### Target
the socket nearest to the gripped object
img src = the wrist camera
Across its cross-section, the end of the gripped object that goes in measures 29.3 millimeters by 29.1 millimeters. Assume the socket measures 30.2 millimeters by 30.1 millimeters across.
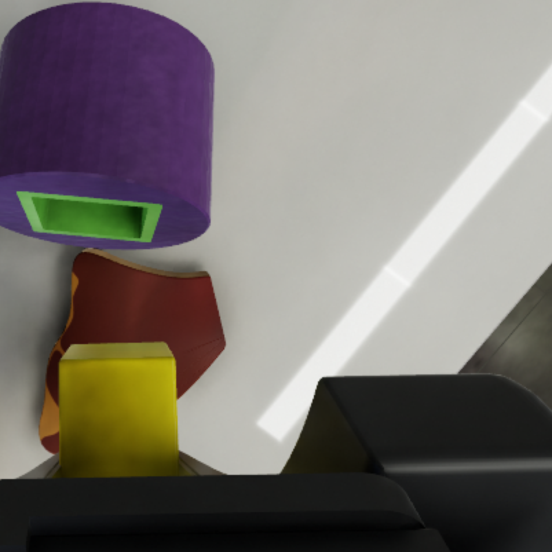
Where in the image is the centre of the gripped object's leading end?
[117, 349]
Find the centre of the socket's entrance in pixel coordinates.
[90, 219]
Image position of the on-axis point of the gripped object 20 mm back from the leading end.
[119, 427]
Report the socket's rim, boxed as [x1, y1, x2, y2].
[30, 196, 148, 238]
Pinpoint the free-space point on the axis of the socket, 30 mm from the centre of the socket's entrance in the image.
[78, 328]
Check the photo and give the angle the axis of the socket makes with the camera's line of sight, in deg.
73.0
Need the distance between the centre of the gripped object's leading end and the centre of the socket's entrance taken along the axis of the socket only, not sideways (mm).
33.8
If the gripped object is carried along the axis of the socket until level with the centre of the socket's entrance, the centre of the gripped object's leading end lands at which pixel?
[127, 231]
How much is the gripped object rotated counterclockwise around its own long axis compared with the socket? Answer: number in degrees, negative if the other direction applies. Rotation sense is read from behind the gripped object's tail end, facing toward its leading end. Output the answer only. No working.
2.0
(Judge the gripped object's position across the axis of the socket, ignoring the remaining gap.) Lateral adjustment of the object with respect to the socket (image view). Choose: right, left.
Left
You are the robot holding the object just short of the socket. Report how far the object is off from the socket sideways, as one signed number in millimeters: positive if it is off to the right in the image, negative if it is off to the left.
+10.9 mm
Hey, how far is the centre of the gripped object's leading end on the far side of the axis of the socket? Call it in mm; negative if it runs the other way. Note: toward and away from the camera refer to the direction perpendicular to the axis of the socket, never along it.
8.2
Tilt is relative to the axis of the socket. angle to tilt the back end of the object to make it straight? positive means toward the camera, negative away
+11.6°
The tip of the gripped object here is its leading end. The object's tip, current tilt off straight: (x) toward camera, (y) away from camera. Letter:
x
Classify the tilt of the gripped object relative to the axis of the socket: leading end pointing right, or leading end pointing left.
left
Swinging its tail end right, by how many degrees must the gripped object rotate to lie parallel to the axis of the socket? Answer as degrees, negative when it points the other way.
-7.3
